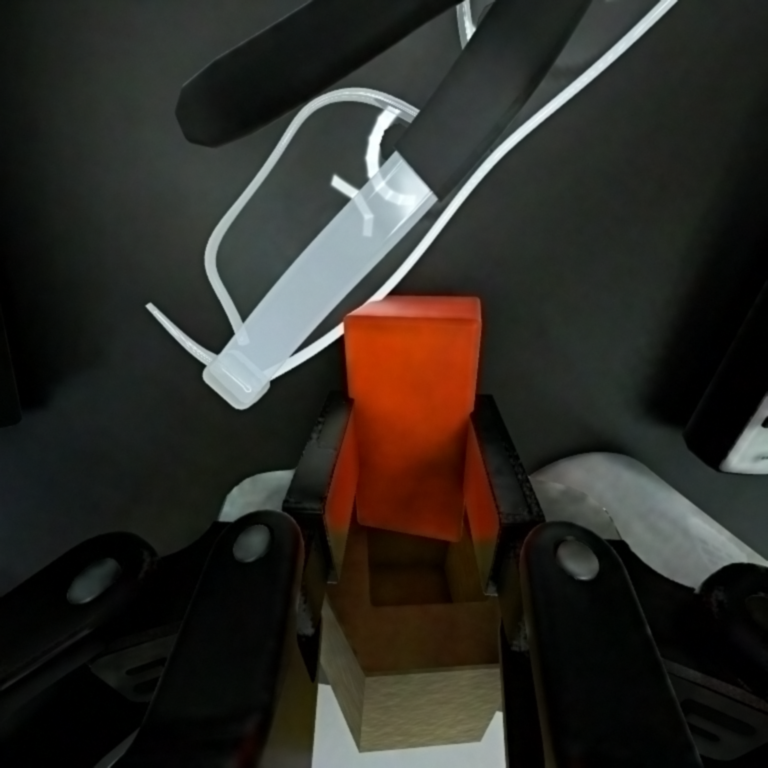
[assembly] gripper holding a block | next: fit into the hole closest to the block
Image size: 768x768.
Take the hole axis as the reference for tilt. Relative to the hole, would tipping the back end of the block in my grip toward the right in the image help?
Yes
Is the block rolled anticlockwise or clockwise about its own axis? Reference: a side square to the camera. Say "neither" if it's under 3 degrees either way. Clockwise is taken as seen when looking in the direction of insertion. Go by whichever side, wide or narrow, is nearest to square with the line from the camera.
clockwise
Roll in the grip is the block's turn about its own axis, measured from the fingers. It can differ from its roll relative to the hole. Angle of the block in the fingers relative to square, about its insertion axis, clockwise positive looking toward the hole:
+10°
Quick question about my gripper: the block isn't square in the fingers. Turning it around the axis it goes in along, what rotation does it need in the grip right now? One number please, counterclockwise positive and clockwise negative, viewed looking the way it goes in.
10°
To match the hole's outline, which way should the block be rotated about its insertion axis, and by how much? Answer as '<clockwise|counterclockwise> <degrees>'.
counterclockwise 19
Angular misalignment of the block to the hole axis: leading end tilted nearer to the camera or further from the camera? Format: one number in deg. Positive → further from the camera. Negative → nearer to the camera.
-3
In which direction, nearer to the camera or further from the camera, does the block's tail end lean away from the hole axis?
further
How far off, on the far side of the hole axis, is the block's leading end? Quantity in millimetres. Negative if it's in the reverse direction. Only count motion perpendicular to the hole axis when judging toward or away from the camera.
+14.0
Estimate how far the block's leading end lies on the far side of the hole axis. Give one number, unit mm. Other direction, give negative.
+14.0
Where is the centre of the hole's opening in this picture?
[420, 547]
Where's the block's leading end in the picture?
[415, 498]
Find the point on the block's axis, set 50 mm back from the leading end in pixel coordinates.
[418, 348]
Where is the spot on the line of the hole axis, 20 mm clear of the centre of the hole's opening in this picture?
[429, 496]
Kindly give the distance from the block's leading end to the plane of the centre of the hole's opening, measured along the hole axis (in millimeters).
4.1 mm
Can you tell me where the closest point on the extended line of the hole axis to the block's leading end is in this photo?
[422, 538]
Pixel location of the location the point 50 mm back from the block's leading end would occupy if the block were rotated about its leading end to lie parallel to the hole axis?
[437, 353]
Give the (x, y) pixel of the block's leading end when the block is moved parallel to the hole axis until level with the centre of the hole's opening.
[414, 507]
